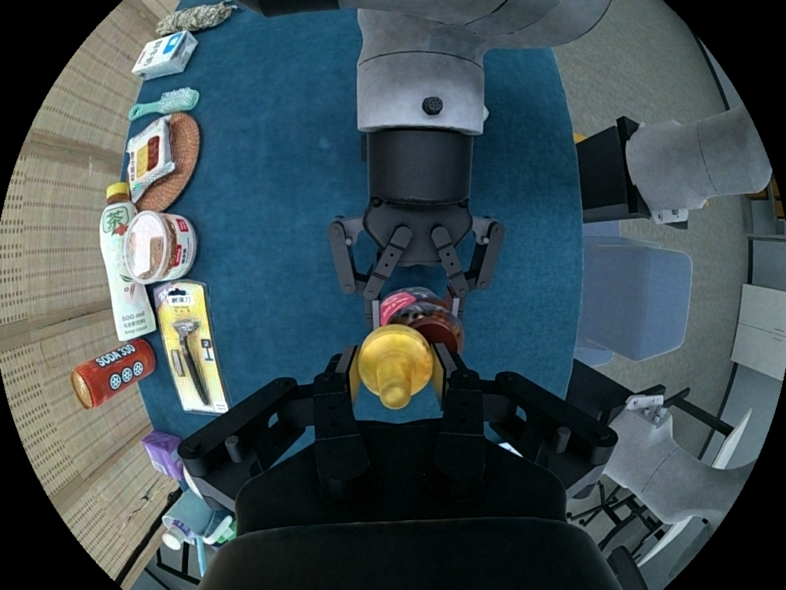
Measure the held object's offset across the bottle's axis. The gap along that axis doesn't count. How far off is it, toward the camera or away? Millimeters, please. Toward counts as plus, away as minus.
+9.0 mm
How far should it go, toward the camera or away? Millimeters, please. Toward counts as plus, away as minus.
-9.0 mm
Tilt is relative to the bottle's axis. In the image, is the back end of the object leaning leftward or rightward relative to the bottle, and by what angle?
Leftward, 3°
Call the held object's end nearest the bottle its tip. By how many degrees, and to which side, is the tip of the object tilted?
3° to the right
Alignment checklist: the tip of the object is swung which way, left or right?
right
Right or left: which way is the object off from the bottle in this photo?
It's off to the left.
